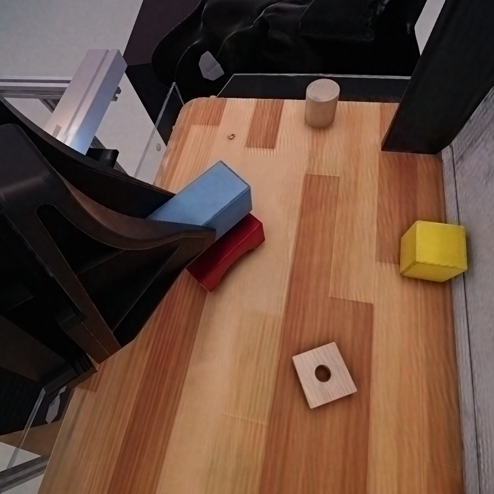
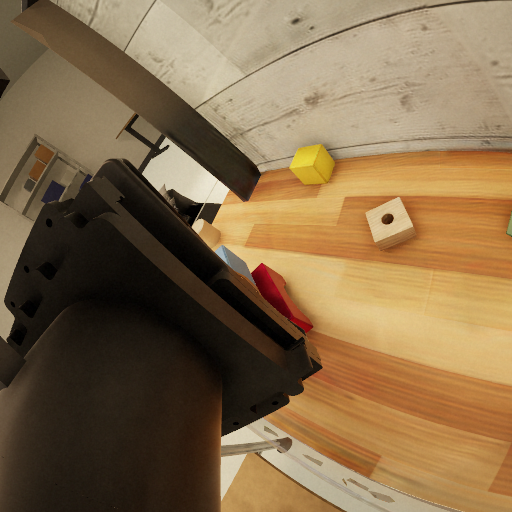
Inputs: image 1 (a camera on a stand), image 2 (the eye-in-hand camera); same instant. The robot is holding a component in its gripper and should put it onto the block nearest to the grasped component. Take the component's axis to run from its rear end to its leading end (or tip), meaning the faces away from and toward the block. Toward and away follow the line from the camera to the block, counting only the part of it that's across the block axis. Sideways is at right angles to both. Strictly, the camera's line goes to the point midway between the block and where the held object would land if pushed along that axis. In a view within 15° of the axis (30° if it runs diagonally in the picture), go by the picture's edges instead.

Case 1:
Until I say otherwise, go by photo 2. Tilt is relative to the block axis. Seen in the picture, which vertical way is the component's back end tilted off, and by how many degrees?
Up, 4.1°
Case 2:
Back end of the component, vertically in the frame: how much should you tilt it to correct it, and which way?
4.1°, down
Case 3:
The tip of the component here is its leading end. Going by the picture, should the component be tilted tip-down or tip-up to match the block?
tip-up
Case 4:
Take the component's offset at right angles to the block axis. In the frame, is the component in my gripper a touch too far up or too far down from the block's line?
down
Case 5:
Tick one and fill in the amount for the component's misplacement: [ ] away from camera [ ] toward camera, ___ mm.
Away from camera, 3 mm
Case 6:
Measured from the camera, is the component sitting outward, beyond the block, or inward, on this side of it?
Outward
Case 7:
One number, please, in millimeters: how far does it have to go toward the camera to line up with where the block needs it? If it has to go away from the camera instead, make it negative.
+3 mm
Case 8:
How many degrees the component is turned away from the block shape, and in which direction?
1.6° clockwise
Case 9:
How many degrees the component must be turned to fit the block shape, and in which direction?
1.6° counterclockwise
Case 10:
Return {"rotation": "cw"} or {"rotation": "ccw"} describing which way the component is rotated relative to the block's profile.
{"rotation": "cw"}
